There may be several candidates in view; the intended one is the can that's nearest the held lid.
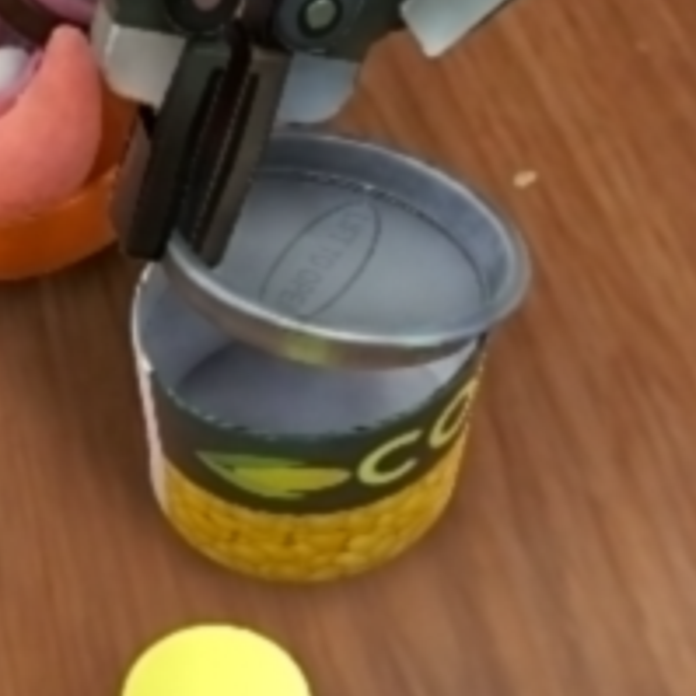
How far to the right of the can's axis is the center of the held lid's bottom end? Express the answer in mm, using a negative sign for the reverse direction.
2.1
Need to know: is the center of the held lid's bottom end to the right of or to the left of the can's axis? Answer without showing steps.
right
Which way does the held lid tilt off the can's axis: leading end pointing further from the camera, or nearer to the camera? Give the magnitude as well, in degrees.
17° nearer
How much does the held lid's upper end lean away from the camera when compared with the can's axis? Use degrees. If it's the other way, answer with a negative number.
17
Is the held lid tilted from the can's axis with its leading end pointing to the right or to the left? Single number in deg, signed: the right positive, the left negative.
-16
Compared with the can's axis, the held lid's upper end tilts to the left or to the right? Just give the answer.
right
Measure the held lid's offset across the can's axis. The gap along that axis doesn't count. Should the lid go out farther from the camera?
Yes
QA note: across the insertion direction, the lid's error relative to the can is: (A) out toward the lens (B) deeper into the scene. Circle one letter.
A
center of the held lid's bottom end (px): (319, 269)
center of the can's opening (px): (306, 301)
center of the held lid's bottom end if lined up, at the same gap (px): (307, 259)
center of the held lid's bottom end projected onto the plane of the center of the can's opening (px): (317, 311)
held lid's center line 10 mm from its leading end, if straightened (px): (321, 231)
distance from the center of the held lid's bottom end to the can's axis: 3.3 mm
